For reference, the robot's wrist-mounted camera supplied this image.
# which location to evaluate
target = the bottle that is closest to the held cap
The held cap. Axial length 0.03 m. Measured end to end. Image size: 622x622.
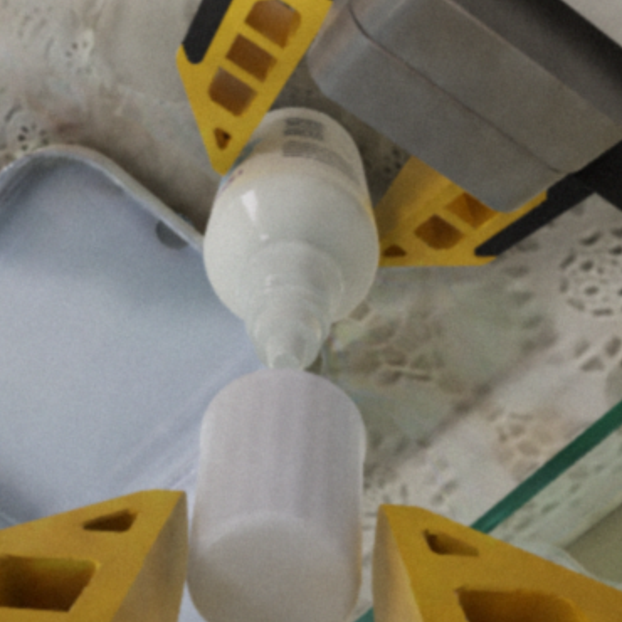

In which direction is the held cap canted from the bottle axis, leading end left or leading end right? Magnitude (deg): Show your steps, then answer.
Leading end at (282, 438)
30 mm back along its center line: (272, 588)
If it were straight, that would be at (272, 603)
The difference has a component of 1.3 px left
At about 8.79 px/mm, that's 1.3 / 8.79 = 0.1 mm
Its back end leans asin(0.1 / 30) = 0° that way
Final answer: 0 degrees
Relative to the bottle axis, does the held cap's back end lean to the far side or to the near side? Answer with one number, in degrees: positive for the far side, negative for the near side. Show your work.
Leading end at (282, 438)
30 mm back along its center line: (272, 588)
If it were straight, that would be at (272, 603)
The difference has a component of 14.3 px to the near side
At about 6.17 px/mm, that's 14.3 / 6.17 = 2.3 mm
Its back end leans asin(2.3 / 30) = 4° that way, so its leading end points to the far side
Final answer: -4
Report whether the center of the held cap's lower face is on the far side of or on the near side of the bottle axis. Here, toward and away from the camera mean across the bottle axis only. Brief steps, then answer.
Leading end at (282, 438), bottle at (286, 364)
Gap along the axis ≈ 30.1 mm
Pushed straight on, it lands at (289, 337)
Its miss has a component of 26.6 px to the near side
Scale that way ≈ 4.52 px/mm
Offset = 26.6 / 4.52 = 5.9 mm
Final answer: near side
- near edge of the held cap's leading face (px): (287, 366)
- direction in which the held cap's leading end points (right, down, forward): [0.06, -0.39, 0.92]
